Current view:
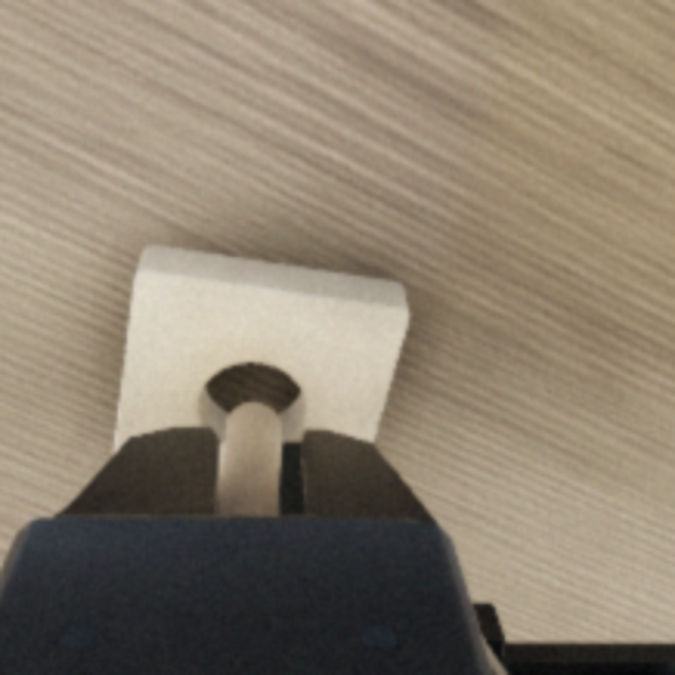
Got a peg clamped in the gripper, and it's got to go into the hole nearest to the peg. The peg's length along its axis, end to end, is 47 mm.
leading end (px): x=253, y=424
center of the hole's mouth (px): x=252, y=409
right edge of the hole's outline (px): x=305, y=412
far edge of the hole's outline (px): x=249, y=452
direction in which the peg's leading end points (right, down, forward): [-0.05, -0.38, 0.93]
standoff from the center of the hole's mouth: 2.0 mm
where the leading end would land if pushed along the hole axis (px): x=253, y=417
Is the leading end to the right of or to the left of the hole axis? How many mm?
right, 0.4 mm
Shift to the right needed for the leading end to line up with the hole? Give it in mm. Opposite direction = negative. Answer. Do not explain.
-0.4
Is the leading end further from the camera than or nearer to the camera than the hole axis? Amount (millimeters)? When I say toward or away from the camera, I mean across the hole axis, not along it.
further, 1.6 mm
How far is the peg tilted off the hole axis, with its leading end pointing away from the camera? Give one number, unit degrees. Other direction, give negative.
8.0
